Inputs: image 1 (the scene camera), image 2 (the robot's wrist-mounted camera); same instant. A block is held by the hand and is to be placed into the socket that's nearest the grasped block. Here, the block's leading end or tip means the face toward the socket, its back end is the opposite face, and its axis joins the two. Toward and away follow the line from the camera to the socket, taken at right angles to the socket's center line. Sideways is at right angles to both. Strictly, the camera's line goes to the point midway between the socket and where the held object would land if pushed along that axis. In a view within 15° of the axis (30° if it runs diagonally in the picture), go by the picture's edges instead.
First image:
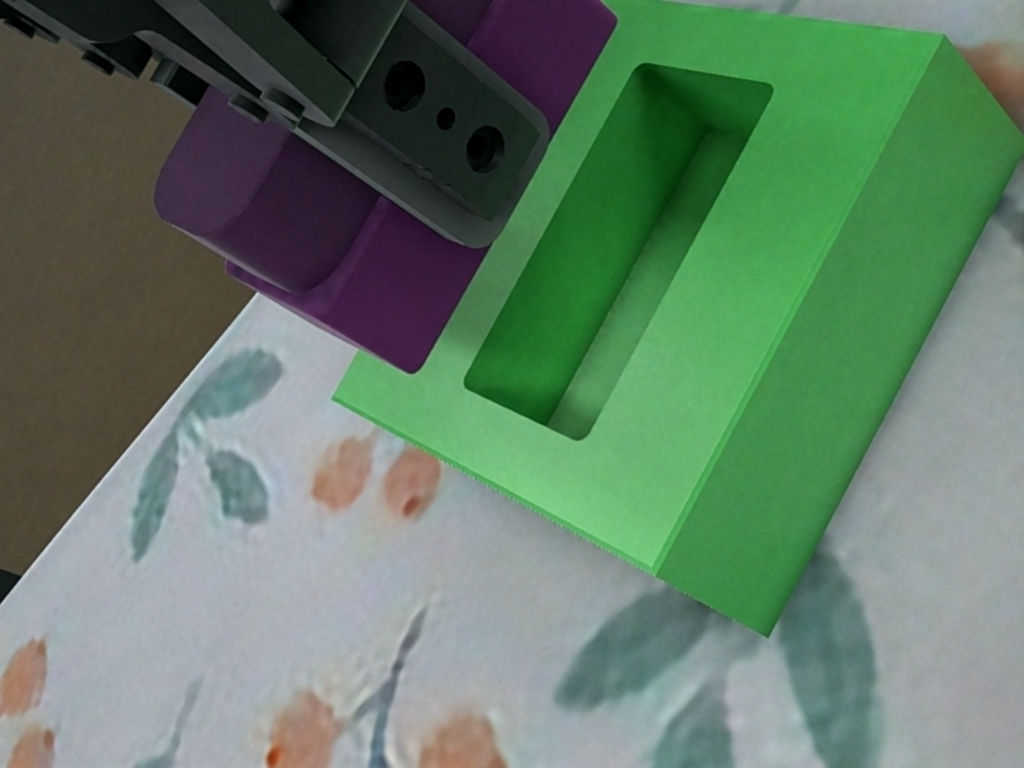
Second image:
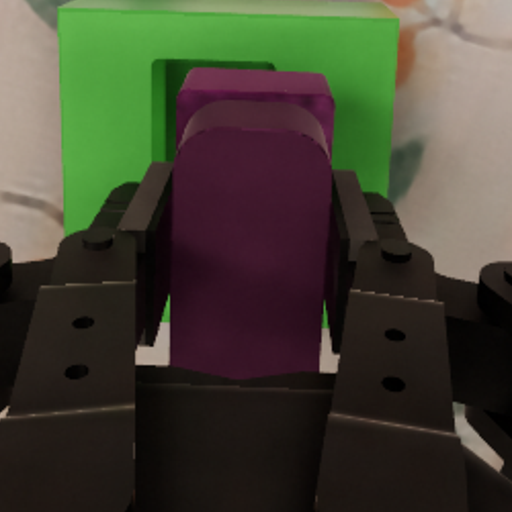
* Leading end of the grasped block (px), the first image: (461, 177)
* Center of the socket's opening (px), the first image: (612, 241)
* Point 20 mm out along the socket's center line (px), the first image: (536, 181)
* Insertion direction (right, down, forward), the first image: [0.63, 0.40, 0.67]
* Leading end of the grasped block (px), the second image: (252, 200)
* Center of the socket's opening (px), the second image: (211, 176)
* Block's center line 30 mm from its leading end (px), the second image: (248, 265)
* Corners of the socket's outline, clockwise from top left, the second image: (150, 58), (276, 62), (268, 287), (151, 283)
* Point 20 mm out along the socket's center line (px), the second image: (203, 207)
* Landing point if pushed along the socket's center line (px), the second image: (255, 164)
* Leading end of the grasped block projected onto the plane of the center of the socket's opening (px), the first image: (555, 248)
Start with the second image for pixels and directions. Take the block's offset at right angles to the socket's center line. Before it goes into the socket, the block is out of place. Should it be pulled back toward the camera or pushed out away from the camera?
Pushed out
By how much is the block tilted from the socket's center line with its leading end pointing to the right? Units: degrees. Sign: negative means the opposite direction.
-1
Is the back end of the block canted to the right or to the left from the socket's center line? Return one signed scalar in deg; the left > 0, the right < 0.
-1
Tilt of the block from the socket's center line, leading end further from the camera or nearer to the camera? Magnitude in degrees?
0°
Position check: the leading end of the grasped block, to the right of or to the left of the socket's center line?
Right
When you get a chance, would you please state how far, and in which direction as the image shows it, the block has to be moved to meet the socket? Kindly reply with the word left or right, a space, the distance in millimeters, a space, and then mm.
left 11 mm
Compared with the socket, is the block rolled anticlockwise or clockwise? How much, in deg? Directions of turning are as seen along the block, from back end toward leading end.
Clockwise, 1°
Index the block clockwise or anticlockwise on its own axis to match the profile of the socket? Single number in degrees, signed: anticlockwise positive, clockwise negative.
1
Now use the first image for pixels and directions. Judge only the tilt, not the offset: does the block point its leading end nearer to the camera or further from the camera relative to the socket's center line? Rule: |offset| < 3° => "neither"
neither
